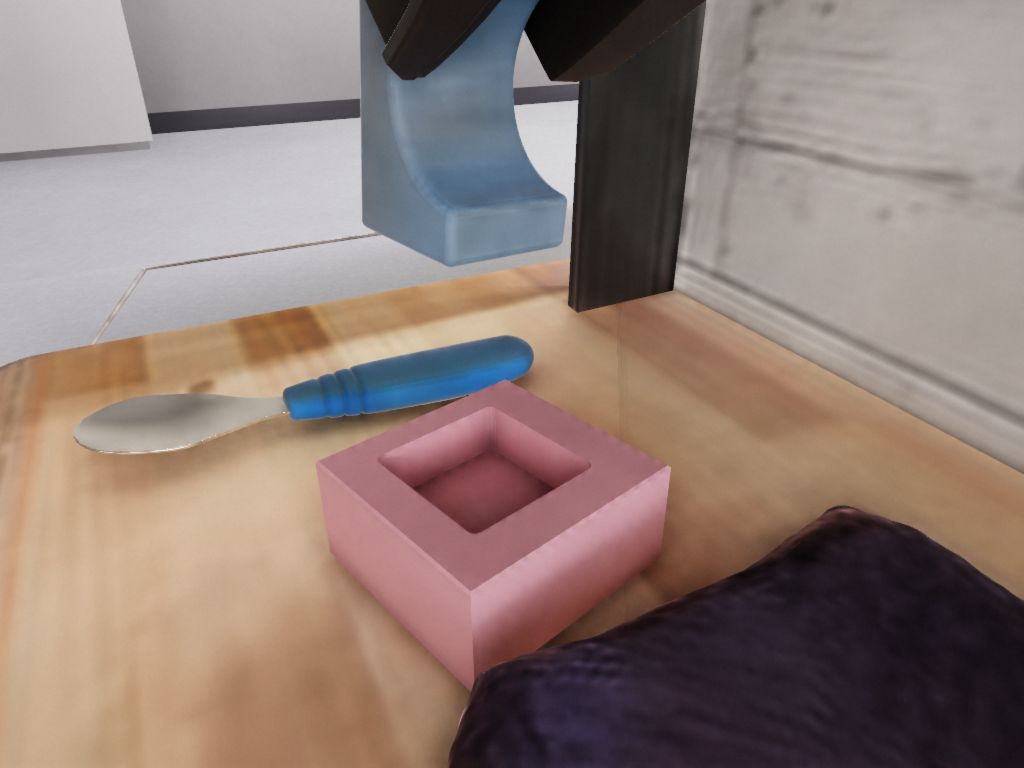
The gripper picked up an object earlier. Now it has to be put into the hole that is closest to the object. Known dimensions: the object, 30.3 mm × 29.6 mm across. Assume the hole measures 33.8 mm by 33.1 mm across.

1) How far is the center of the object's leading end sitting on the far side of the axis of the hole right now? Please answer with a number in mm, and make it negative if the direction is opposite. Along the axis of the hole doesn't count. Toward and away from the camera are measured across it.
+16.7
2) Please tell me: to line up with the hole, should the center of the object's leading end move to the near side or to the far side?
Near side
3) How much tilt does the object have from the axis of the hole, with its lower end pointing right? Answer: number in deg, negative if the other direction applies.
-5
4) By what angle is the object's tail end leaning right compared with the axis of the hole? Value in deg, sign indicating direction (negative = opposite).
+5
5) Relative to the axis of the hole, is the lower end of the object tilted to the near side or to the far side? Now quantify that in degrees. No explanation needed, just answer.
Near side, 1°
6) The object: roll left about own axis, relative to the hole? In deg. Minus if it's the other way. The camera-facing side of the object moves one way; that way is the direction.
+1
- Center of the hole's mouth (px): x=483, y=462
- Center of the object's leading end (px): x=461, y=237
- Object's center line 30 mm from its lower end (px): x=470, y=78
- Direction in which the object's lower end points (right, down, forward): [-0.08, 0.88, 0.46]
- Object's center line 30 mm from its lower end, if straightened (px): x=455, y=78
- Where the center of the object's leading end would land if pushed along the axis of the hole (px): x=469, y=421
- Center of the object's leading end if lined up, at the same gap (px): x=477, y=264
